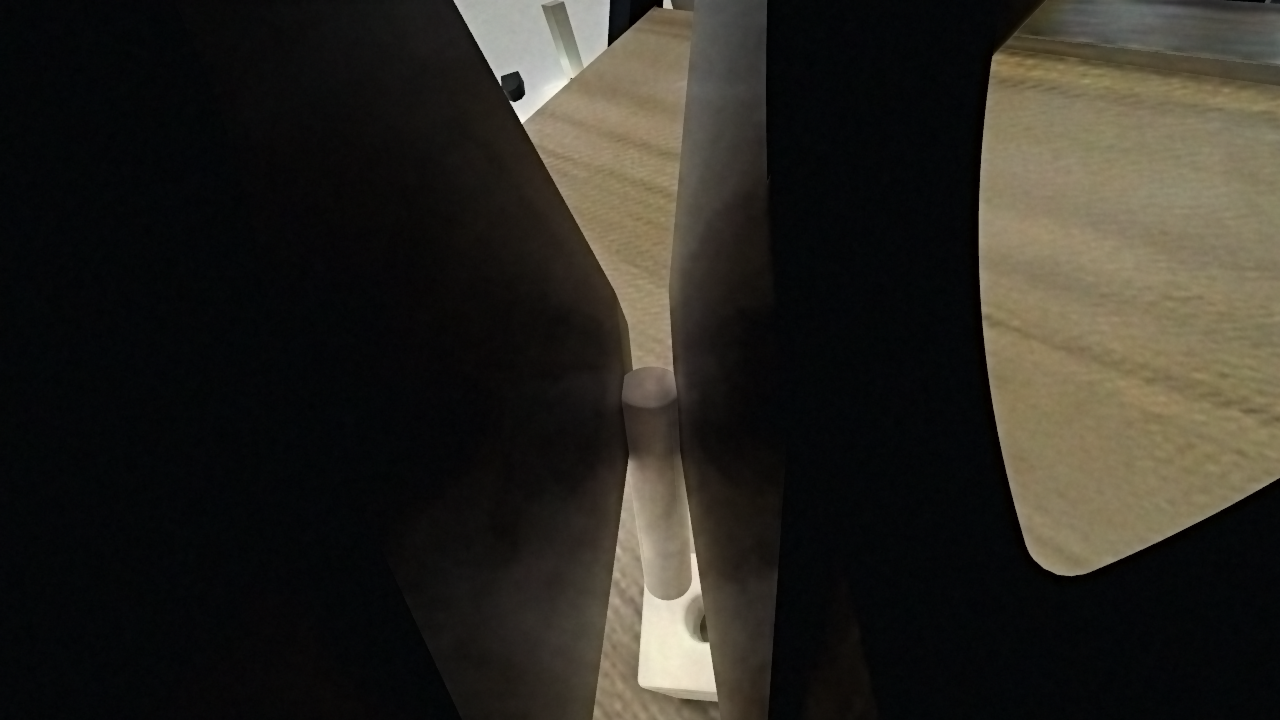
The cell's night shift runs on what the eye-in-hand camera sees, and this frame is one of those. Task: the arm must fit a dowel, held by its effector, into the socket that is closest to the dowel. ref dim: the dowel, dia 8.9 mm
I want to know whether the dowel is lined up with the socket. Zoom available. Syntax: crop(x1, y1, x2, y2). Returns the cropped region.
crop(550, 460, 770, 680)
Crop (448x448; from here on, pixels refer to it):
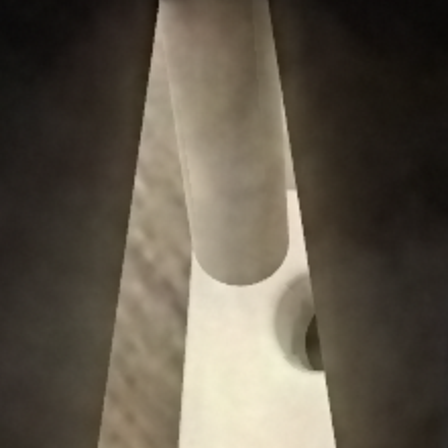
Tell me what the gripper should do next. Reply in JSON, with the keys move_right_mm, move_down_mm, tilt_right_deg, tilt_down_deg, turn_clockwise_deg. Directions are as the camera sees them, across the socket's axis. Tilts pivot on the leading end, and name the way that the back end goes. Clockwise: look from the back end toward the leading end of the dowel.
{"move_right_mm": 0.1, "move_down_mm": 2.0, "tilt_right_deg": -14, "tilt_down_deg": 18, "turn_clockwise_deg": 0}
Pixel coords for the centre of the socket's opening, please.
(315, 320)
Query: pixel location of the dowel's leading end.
(240, 242)
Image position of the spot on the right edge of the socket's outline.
(362, 317)
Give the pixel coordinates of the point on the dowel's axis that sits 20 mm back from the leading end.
(227, 106)
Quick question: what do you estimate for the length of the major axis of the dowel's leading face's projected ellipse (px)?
96
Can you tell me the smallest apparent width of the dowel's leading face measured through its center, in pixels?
88
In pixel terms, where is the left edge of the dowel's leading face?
(192, 240)
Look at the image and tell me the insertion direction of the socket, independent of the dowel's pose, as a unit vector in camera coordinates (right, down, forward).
[0.33, 0.53, 0.78]
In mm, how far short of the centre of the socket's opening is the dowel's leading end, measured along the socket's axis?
26.8 mm
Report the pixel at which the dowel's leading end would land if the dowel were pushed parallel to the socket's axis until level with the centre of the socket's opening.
(313, 301)
